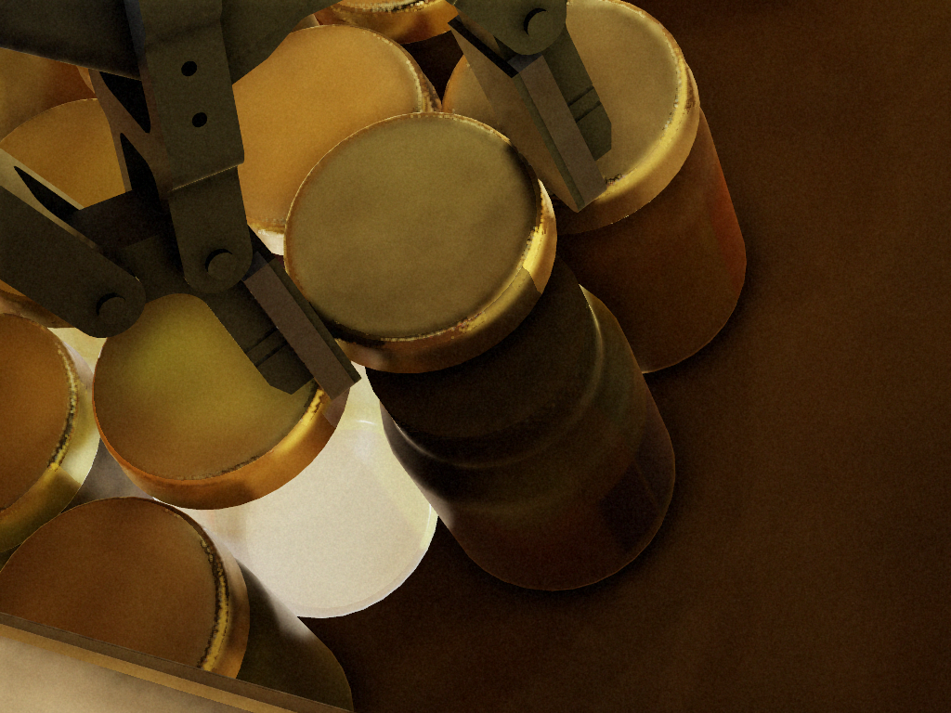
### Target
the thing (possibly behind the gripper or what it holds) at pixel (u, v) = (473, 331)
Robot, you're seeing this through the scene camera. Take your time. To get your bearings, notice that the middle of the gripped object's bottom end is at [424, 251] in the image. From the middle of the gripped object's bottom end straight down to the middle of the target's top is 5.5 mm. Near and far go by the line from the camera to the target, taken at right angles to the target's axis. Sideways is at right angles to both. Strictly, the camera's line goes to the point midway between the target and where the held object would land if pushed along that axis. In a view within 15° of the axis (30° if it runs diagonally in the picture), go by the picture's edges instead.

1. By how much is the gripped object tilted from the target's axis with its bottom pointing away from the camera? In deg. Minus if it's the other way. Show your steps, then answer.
Bottom at [424, 251]
10 mm back along its center line: [410, 226]
If it were straight, that would be at [408, 224]
The difference has a component of 2.6 px towards the camera
At about 4.42 px/mm, that's 2.6 / 4.42 = 0.6 mm
Its upper end leans asin(0.6 / 10) = 3° that way, so its bottom points away from the camera
Answer: 3

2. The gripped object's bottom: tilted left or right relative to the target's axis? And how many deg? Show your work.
Bottom at [424, 251]
10 mm back along its center line: [410, 226]
If it were straight, that would be at [408, 224]
The difference has a component of 1.2 px right
At about 5.45 px/mm, that's 1.2 / 5.45 = 0.2 mm
Its upper end leans asin(0.2 / 10) = 1° that way, so its bottom points left
Answer: 1° left

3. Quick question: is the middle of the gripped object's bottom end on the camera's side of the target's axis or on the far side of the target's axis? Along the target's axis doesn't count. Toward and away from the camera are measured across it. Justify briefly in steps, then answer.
Bottom at [424, 251], target at [473, 331]
Gap along the axis ≈ 5.5 mm
Pushed straight on, it lands at [432, 265]
Its miss has a component of 77.2 px away from the camera
Scale that way ≈ 4.44 px/mm
Offset = 77.2 / 4.44 = 17.4 mm
Answer: far side

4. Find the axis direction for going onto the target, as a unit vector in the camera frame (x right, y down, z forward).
[0.27, 0.45, 0.85]

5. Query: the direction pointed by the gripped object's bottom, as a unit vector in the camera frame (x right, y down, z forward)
[0.22, 0.42, 0.88]

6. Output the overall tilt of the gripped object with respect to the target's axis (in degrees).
4
